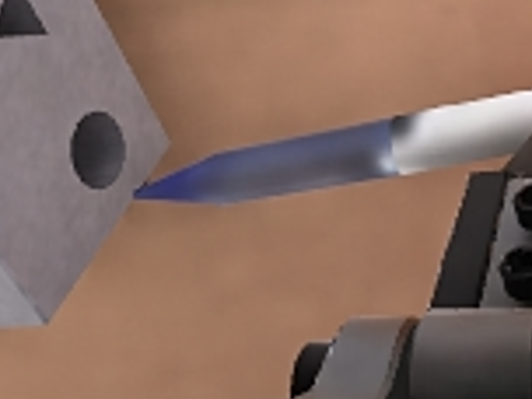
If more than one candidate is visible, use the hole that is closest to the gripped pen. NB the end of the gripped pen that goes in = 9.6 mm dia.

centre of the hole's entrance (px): (99, 149)
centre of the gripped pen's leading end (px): (134, 195)
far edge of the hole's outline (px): (125, 148)
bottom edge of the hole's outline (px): (100, 190)
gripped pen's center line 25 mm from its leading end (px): (271, 169)
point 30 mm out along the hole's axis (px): (248, 133)
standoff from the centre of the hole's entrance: 8.4 mm
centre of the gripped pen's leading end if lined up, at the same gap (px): (139, 145)
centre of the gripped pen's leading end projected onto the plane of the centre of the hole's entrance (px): (93, 198)
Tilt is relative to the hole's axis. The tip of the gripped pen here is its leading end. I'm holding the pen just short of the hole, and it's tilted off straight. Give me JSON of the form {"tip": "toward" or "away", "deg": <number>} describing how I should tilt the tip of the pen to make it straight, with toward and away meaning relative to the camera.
{"tip": "away", "deg": 7}
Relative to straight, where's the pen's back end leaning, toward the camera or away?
It's leaning away from the camera.
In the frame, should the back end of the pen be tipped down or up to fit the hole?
down
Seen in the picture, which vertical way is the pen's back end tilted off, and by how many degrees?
Up, 5°
